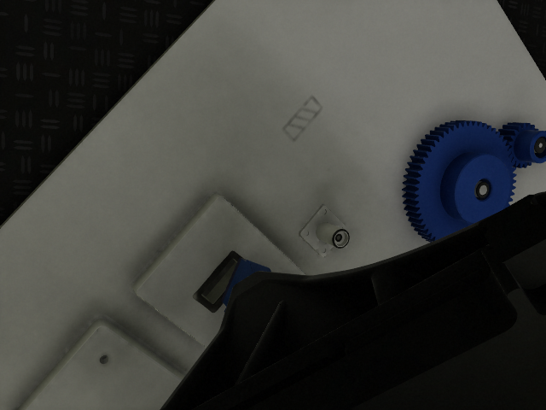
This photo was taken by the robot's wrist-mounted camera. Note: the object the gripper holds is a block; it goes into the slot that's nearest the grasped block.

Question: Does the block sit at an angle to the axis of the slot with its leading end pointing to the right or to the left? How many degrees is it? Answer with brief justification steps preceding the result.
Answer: Leading end at (237, 281)
10 mm back along its center line: (246, 289)
If it were straight, that would be at (246, 289)
The difference has a component of 0.0 px to the left
At about 2.53 px/mm, that's 0.0 / 2.53 = 0.0 mm
Its rear end leans asin(0.0 / 10) = 0° that way
Answer: 0°
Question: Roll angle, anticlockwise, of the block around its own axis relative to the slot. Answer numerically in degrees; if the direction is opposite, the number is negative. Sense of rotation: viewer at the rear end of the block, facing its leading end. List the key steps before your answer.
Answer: Across its leading end, its midline runs from (227, 302) to (246, 259)
Matched to the slot, that would run from (221, 299) to (252, 263)
So it's rolled about 19° anticlockwise
Answer: 19
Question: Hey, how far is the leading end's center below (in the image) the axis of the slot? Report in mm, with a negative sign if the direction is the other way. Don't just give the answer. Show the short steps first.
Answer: Leading end at (237, 281), slot at (223, 281)
Gap along the axis ≈ 9.4 mm
Pushed straight in, it lands at (229, 274)
Its miss has a component of 6.4 px toward the top of the picture
Scale that way ≈ 2.38 px/mm
Offset = 6.4 / 2.38 = 2.7 mm
Answer: -2.7
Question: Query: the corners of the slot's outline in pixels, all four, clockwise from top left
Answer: (232, 257), (245, 268), (213, 305), (200, 295)
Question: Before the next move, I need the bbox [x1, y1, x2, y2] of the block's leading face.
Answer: [220, 257, 253, 305]
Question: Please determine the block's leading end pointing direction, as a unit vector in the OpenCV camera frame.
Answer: [-0.40, -0.19, 0.89]
